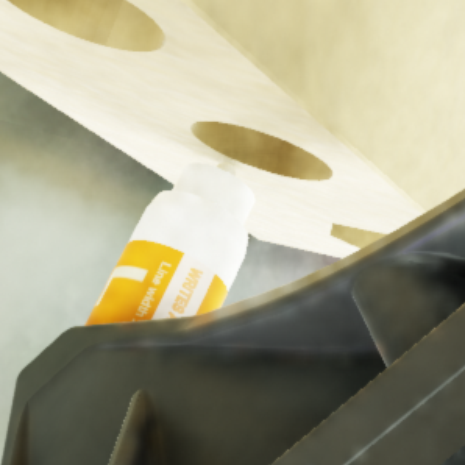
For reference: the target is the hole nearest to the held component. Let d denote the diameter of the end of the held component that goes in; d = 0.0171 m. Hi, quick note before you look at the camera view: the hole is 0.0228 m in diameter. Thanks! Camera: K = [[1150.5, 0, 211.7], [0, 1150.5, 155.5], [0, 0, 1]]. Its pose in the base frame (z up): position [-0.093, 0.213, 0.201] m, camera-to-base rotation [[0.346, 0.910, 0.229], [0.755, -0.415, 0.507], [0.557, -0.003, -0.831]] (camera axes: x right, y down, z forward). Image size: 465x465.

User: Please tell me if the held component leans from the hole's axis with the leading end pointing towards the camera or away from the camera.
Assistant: away
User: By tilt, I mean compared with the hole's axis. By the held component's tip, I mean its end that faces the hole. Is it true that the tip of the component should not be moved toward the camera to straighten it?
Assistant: No
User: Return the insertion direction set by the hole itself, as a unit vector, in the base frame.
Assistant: [-0.67, 0.74, 0.00]
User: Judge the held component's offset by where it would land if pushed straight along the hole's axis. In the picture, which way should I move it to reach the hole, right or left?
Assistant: right
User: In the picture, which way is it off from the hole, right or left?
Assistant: left
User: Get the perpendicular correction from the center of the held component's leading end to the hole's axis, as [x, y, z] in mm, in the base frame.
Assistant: [-1.5, -1.4, 10.5]
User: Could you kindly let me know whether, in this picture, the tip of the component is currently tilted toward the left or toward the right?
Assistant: The tip is tilted toward the right.
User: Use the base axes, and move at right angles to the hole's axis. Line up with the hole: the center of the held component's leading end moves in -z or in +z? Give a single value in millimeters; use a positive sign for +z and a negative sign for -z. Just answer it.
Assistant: 10.5
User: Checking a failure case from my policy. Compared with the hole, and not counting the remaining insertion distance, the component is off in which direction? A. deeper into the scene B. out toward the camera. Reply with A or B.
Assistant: A
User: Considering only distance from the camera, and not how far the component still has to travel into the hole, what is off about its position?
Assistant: It is too far from the camera
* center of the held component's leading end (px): (229, 164)
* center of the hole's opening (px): (261, 151)
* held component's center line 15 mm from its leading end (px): (189, 243)
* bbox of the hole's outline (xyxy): [190, 121, 333, 180]
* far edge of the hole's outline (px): (254, 167)
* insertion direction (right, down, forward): [0.33, -0.92, 0.22]
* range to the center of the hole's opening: 17.5 cm
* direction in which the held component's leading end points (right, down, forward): [0.41, -0.81, 0.42]
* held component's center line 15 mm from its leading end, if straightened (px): (198, 252)
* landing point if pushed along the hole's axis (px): (231, 157)
